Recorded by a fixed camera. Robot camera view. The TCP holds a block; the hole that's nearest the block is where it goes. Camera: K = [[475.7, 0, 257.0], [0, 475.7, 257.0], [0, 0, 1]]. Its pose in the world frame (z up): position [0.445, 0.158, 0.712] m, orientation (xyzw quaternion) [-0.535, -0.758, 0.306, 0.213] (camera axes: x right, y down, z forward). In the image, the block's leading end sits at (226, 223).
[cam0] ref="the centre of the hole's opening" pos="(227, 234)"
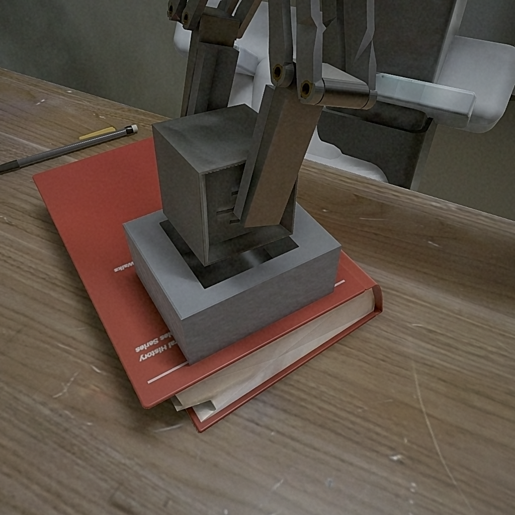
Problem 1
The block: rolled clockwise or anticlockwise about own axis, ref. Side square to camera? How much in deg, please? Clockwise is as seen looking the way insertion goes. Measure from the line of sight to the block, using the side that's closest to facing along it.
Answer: Anticlockwise, 27 deg

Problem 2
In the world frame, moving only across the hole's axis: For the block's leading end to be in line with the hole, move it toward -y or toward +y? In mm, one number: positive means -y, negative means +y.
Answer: -0.5

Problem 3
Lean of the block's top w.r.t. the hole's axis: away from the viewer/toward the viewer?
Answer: Away

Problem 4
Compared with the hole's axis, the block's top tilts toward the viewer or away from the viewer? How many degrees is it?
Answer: Away, 5 deg

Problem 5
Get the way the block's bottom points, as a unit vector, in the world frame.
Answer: [0.10, 0.01, -0.99]

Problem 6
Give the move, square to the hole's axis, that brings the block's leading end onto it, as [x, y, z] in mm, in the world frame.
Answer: [1.2, 0.5, 0.0]

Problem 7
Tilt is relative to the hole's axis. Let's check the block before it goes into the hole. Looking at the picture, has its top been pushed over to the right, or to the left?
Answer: Right

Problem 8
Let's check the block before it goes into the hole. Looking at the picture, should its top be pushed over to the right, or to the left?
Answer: Left

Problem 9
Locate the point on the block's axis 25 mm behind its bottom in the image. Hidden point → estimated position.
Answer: (225, 184)

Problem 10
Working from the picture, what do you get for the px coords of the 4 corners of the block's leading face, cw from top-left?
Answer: (162, 212), (244, 187), (293, 234), (204, 266)

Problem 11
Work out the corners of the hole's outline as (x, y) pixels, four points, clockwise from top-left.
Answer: (158, 222), (245, 190), (299, 246), (204, 289)

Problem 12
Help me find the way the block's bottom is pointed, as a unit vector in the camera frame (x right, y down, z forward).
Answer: [-0.02, 0.76, 0.65]

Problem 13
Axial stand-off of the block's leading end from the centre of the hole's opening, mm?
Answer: 7.5 mm

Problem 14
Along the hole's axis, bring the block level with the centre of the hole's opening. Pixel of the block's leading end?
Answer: (227, 232)

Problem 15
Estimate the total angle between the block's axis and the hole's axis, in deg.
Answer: 6 deg
